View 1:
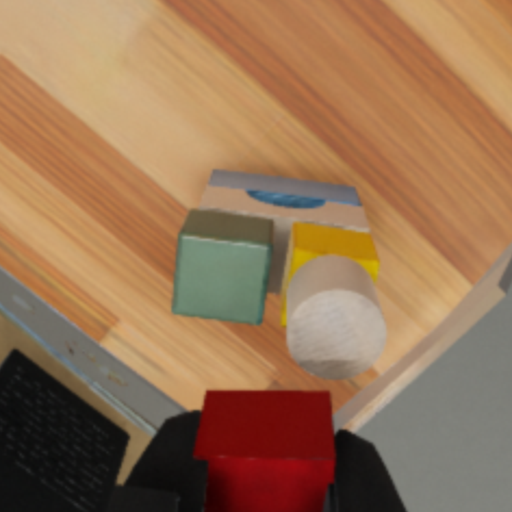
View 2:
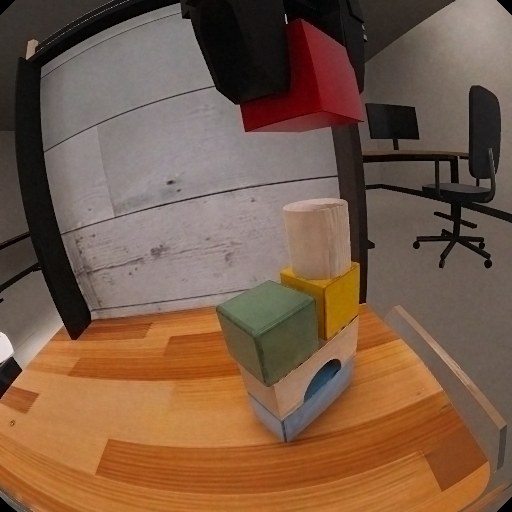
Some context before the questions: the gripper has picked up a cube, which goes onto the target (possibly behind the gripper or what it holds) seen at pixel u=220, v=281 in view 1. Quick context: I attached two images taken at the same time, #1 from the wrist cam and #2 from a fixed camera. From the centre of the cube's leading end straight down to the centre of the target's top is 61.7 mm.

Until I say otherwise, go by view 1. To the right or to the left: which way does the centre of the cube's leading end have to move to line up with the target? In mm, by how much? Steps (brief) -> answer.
Leading end at [268, 437], target at [220, 281]
Gap along the axis ≈ 61.7 mm
Pushed straight on, it lands at [271, 332]
Its miss has a component of 56.5 px to the right
Scale that way ≈ 3.1 px/mm
Offset = 56.5 / 3.1 = 18.2 mm
Final answer: left, 18.2 mm

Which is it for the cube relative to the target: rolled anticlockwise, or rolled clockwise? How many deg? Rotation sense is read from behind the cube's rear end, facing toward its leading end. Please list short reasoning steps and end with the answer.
Across its leading end, its midline runs from [208, 436] to [328, 438]
Matched to the target, that would run from [208, 430] to [327, 444]
So it's rolled about 8° anticlockwise
Final answer: anticlockwise, 8°

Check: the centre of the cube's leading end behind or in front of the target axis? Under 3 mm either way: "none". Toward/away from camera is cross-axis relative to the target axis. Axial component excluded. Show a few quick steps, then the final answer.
View 1: leading end at [268, 437], target at [220, 281]
View 2: leading end at [308, 124], target at [263, 301]
Let g be the gap along the axis, d the offset away from view 1's camera, and s the offset to the right in view 1
s ≈ 18.2 mm
In view 1 it looks 36.6 mm out along the axis: 0.38 g + 0.92 d - 0.09 s = 36.6
In view 2 it looks 51.6 mm out along the axis: 0.86 g - 0.42 d + 0.29 s = 51.6
Solving: g = 61.7 mm, d = 16.1 mm
Final answer: behind

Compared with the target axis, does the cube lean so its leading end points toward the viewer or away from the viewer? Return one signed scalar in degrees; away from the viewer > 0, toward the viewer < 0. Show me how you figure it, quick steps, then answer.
If it were straight, the cube would be seen about 34° from end-on
It's seen about 34° from end-on
Its rear end leans 34 - 34 = 0°
Final answer: 0

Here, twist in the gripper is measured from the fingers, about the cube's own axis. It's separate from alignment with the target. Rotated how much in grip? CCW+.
+8°
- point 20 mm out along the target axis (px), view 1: [215, 306]
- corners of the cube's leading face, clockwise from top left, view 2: [244, 132], [322, 110], [364, 121], [299, 132]
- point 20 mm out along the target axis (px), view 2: [255, 253]
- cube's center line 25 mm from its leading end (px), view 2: [294, 57]
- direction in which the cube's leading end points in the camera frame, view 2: [0.17, 0.92, 0.35]
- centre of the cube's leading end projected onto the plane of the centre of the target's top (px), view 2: [325, 292]

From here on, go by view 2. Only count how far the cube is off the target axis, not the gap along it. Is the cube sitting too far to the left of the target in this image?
No

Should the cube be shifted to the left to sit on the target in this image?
Yes
